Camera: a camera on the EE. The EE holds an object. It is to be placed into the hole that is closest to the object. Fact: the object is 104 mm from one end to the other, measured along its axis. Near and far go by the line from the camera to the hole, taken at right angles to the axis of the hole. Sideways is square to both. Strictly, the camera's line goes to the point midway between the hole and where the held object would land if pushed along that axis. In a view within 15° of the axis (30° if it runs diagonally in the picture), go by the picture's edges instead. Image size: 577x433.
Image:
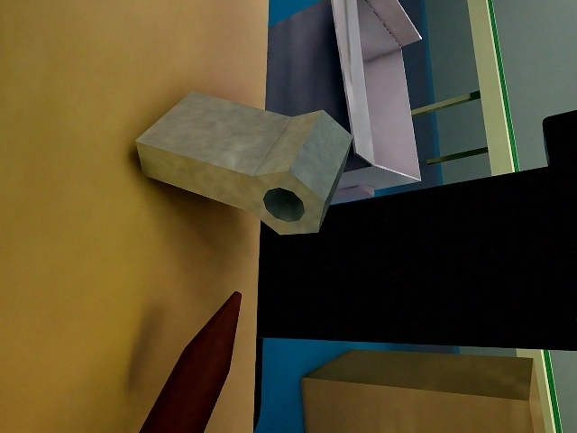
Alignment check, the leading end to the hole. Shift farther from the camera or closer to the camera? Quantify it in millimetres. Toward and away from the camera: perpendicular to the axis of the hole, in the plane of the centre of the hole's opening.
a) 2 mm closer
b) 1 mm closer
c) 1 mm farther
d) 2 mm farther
a

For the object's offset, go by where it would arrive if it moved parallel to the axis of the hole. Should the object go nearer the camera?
Yes

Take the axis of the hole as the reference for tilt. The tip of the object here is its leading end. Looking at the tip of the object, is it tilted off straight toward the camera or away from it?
Away

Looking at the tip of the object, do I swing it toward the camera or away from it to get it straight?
Toward

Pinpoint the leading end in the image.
x=237, y=294

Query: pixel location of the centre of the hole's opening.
x=283, y=205

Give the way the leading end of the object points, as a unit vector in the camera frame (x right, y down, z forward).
[0.27, -0.62, 0.74]

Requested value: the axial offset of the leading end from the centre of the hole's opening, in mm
29 mm

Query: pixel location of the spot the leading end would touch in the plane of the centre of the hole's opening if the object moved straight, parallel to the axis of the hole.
x=282, y=209

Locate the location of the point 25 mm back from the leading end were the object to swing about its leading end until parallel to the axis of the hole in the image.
x=179, y=404
